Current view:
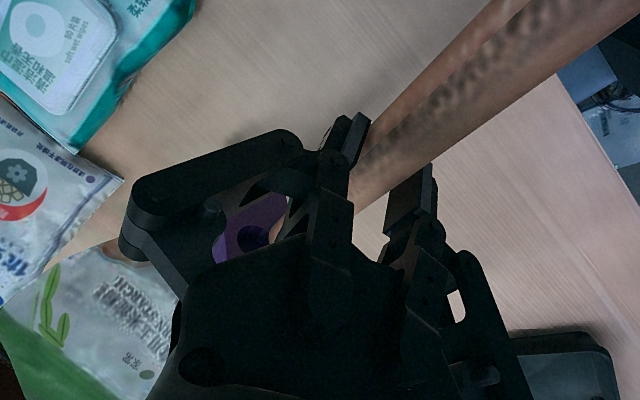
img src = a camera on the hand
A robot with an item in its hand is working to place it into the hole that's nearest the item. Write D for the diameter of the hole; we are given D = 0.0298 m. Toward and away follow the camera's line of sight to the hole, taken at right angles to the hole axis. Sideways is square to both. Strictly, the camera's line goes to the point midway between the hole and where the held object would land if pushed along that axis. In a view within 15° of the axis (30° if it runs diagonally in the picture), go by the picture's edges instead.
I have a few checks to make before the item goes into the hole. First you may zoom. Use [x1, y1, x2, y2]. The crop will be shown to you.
[200, 190, 330, 320]
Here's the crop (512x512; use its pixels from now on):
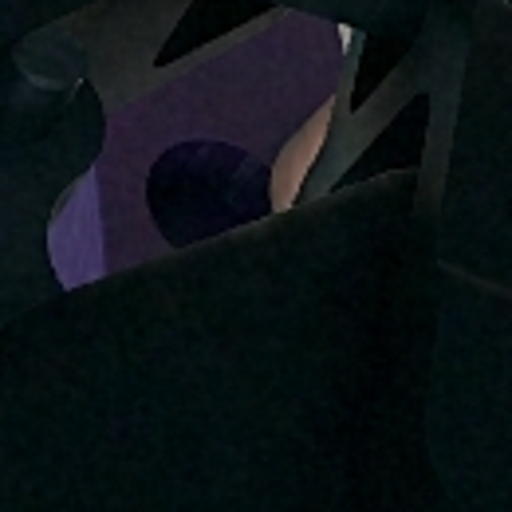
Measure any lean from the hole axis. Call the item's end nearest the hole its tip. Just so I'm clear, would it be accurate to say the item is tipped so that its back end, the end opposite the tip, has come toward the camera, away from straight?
Yes
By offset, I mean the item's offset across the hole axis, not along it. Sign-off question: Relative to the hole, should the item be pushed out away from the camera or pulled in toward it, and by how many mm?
In toward the camera, 12.7 mm
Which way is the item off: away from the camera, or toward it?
away
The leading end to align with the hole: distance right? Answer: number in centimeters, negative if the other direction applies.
-1.53
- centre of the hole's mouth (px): x=224, y=207
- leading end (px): x=341, y=197
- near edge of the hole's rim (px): x=181, y=256
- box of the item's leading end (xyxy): [268, 125, 411, 272]
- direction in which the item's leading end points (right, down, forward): [-0.43, 0.39, 0.81]
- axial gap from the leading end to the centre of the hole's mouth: 0.79 cm
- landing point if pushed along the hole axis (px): x=321, y=220
